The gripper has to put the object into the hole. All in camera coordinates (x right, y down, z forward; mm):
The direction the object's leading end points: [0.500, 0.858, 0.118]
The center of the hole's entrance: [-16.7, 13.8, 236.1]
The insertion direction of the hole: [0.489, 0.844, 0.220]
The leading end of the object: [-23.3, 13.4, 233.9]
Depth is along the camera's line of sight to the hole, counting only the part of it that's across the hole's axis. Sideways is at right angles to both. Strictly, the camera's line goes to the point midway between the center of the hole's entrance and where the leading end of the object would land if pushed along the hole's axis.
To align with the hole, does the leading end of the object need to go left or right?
Right

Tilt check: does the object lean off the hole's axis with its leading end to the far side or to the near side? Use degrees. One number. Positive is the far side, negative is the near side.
-5.9

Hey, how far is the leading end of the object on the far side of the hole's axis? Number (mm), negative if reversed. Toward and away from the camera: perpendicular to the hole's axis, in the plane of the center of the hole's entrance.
-1
